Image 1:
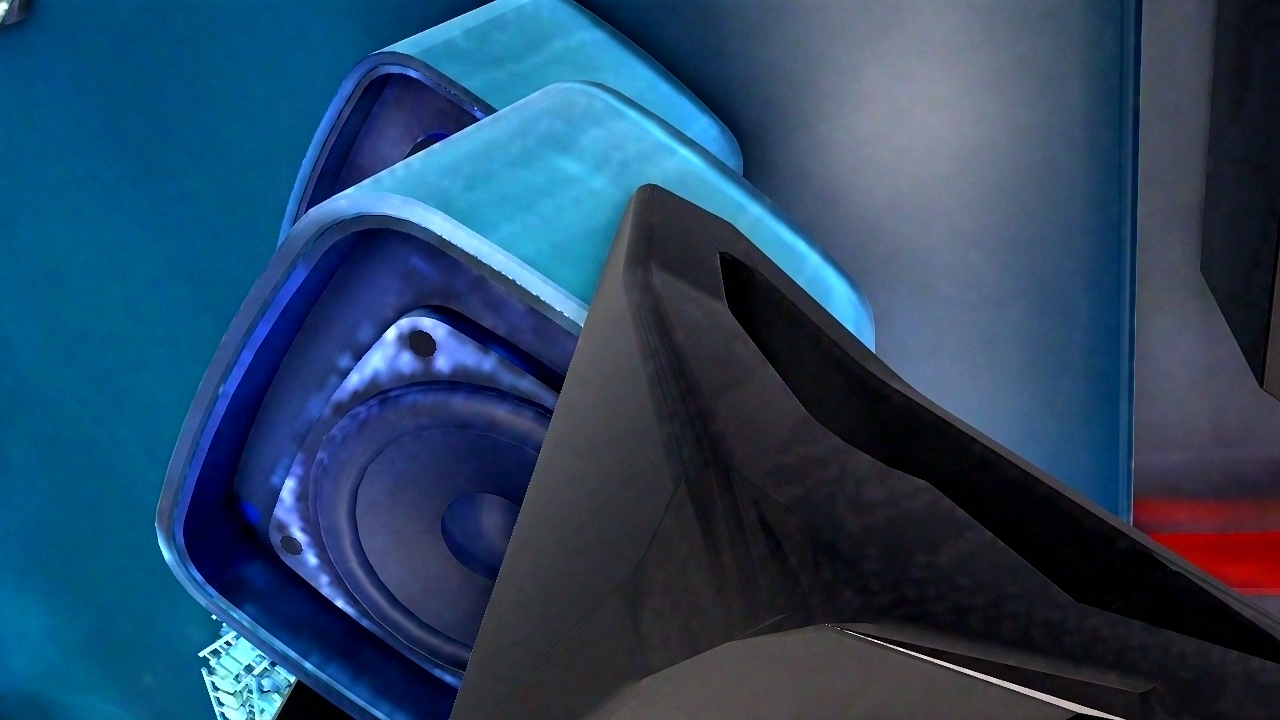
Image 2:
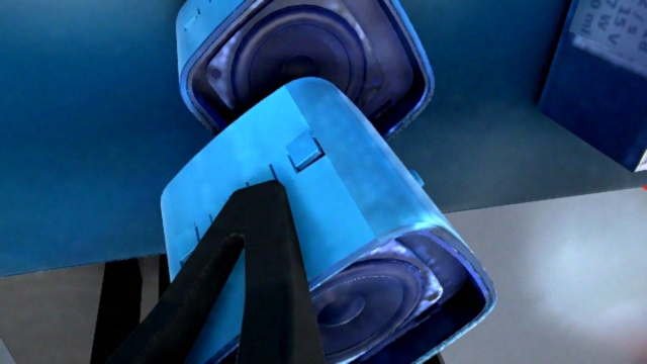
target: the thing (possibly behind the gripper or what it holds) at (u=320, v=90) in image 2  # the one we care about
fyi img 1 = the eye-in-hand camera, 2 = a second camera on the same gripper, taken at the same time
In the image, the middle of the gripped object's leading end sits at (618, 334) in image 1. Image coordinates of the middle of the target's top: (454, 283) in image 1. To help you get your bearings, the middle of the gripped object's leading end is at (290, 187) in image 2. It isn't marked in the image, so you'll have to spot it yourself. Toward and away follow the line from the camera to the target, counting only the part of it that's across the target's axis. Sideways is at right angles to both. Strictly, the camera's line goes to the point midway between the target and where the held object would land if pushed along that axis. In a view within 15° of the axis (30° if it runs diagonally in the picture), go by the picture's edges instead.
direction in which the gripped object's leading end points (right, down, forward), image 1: [0.24, -0.45, 0.86]
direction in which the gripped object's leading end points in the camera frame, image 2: [-0.35, -0.63, 0.69]
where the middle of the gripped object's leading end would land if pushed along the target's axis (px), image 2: (286, 177)
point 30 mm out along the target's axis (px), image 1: (369, 364)
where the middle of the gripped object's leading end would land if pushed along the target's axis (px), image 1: (629, 316)
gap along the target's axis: 6.5 mm

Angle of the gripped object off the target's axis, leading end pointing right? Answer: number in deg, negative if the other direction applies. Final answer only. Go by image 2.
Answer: -1.7

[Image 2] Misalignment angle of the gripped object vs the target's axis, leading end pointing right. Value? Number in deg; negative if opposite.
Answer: -1.7

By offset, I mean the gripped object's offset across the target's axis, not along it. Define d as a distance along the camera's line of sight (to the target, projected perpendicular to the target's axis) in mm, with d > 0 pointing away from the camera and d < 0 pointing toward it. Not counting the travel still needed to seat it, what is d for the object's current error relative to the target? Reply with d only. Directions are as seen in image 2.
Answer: 26.6

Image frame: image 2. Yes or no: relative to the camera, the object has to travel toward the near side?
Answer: Yes

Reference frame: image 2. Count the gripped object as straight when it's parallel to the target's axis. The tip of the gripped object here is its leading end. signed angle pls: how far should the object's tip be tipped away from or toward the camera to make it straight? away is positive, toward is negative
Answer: +6.9°

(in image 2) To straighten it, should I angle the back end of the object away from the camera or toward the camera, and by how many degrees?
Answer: Toward the camera, 6.9 degrees
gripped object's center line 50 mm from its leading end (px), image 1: (518, 499)
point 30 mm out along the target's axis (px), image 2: (349, 132)
